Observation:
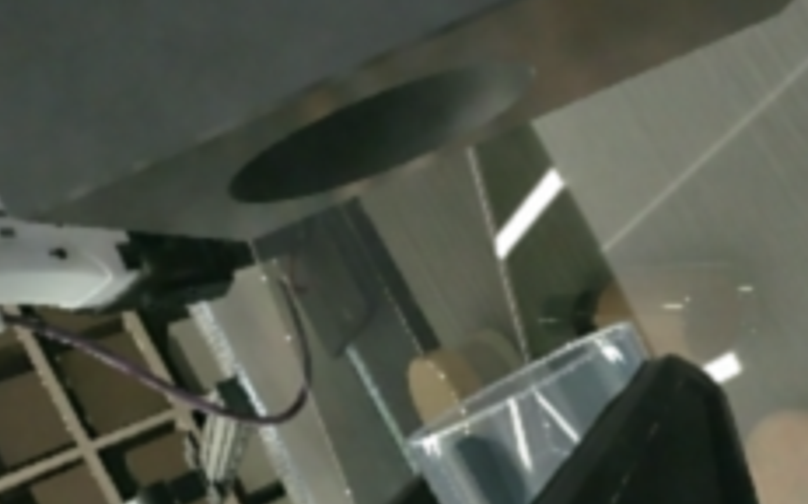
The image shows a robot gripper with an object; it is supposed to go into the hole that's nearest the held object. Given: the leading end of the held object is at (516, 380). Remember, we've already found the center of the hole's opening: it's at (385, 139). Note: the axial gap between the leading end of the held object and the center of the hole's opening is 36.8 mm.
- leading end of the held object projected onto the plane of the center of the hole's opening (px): (420, 142)
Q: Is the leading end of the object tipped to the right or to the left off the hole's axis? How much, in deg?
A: left, 6°
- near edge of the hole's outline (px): (363, 98)
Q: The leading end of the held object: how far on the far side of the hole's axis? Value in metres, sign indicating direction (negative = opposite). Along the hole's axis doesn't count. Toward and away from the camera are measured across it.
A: 0.010
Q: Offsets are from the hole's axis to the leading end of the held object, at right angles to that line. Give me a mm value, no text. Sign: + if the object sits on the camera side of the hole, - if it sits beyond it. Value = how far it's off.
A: -10
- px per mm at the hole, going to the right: 7.8
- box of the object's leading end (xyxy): [405, 320, 631, 443]
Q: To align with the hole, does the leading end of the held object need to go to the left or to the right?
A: left
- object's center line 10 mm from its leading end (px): (547, 438)
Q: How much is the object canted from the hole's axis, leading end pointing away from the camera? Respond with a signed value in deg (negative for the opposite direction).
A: 3
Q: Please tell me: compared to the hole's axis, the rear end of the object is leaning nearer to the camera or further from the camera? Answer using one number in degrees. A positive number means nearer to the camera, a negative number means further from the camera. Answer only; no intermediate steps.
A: 3
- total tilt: 7°
